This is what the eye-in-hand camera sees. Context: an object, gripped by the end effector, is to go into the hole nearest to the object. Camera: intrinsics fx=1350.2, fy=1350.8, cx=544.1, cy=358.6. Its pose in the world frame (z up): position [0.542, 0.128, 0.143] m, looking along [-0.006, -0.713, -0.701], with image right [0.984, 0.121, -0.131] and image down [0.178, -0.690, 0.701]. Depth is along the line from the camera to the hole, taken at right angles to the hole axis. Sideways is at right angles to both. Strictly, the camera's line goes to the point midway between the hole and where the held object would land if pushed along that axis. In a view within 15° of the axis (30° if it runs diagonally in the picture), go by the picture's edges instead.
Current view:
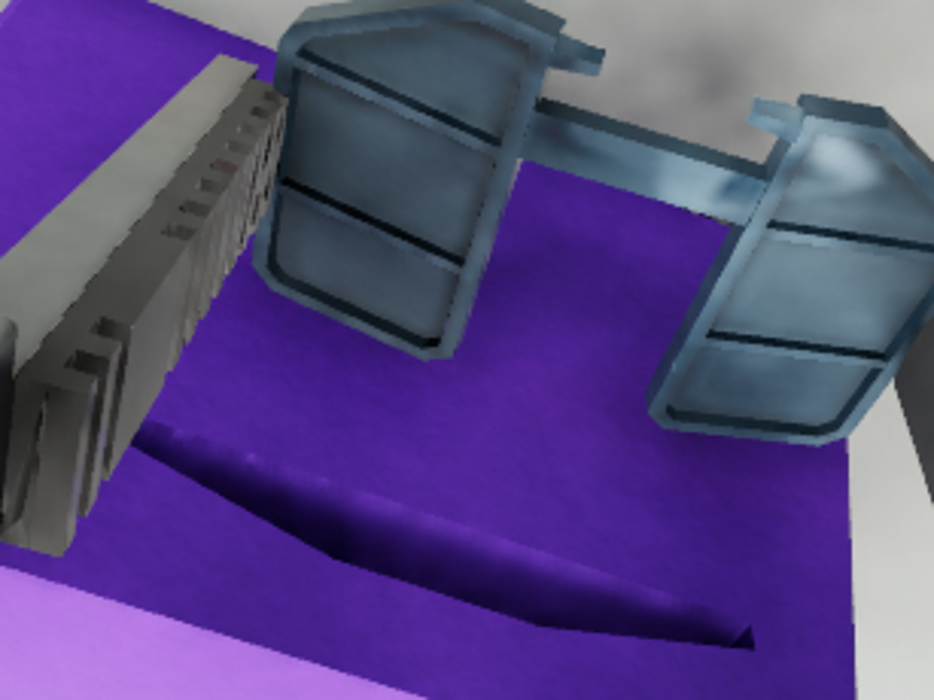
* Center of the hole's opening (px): (447, 557)
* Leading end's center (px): (549, 372)
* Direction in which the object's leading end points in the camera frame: [-0.25, 0.60, 0.76]
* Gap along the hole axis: 8 mm
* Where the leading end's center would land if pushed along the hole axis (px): (525, 416)
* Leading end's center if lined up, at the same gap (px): (471, 514)
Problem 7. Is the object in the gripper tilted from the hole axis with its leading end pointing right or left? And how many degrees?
Right, 4°
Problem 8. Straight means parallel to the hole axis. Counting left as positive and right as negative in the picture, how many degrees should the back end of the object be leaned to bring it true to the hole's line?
-4°
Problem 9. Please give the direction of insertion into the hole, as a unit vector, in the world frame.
[-0.24, -0.97, 0.00]
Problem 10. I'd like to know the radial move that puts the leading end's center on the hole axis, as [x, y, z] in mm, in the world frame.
[-4.8, 1.2, 20.8]
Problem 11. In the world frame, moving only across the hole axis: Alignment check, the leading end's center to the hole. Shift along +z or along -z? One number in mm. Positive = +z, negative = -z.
21
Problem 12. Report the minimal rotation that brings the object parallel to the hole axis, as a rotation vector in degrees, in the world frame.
[-5, 1, -6]
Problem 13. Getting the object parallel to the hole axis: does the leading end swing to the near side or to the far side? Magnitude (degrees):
Near side, 6°
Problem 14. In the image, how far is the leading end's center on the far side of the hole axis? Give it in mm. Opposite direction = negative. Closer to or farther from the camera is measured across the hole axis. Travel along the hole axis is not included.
21
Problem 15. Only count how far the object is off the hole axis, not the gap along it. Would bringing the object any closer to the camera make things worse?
No
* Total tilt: 7°
